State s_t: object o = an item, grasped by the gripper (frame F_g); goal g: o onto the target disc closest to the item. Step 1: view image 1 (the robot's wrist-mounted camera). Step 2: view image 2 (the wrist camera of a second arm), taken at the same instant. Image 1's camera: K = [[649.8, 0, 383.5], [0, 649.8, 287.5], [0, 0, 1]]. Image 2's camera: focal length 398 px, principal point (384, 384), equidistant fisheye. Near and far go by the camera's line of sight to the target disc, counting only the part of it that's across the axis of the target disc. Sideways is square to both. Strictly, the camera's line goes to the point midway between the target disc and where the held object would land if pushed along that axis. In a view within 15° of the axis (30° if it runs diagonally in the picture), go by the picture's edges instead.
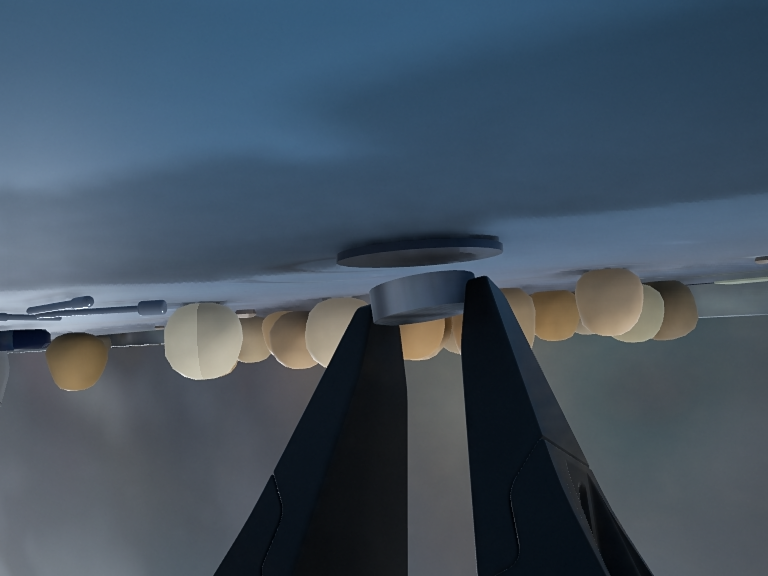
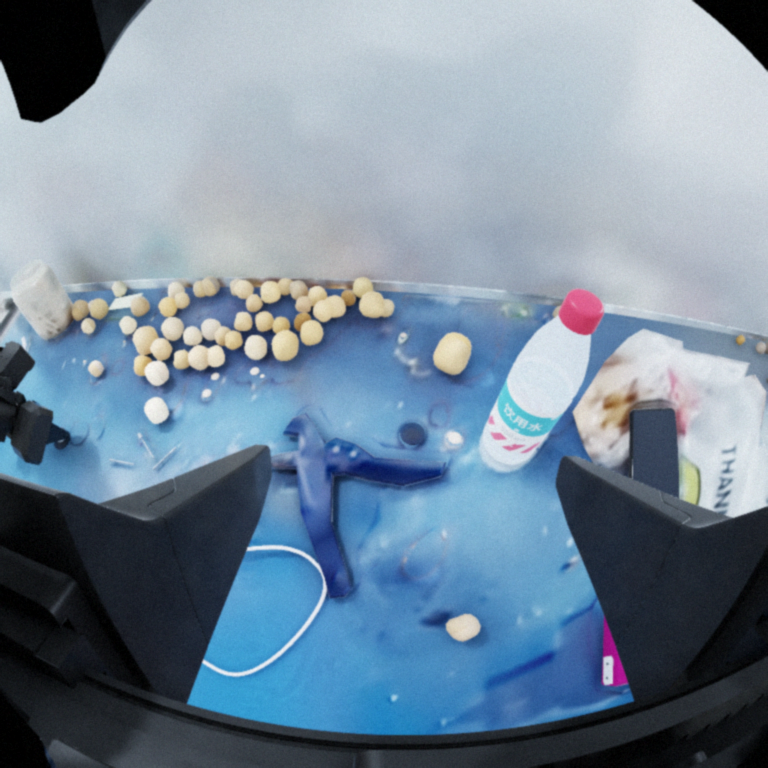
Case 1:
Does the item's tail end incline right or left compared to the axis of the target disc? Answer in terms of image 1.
Right
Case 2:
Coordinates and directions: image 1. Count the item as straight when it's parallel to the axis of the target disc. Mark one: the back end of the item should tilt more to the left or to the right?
left
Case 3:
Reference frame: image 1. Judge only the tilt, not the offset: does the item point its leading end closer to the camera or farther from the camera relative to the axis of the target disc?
Farther
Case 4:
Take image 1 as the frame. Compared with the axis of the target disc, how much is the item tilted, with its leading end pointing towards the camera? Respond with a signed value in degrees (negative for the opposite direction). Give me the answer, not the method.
-7
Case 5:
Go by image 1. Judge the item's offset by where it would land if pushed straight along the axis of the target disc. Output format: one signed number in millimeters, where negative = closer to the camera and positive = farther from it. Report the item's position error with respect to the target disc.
4.7
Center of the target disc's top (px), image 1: (419, 258)
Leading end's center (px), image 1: (421, 284)
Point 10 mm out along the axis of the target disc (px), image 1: (423, 314)
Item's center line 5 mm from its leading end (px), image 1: (426, 310)
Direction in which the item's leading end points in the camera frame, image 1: [-0.16, -0.97, 0.19]
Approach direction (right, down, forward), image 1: [-0.07, -1.00, 0.06]
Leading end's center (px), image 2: (62, 435)
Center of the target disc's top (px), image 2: (61, 439)
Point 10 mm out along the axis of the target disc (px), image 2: (57, 435)
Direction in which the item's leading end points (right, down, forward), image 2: [0.12, 0.56, 0.82]
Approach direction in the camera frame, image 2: [-0.03, 0.58, 0.81]
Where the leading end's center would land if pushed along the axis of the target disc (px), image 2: (64, 437)
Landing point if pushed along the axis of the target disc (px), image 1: (420, 261)
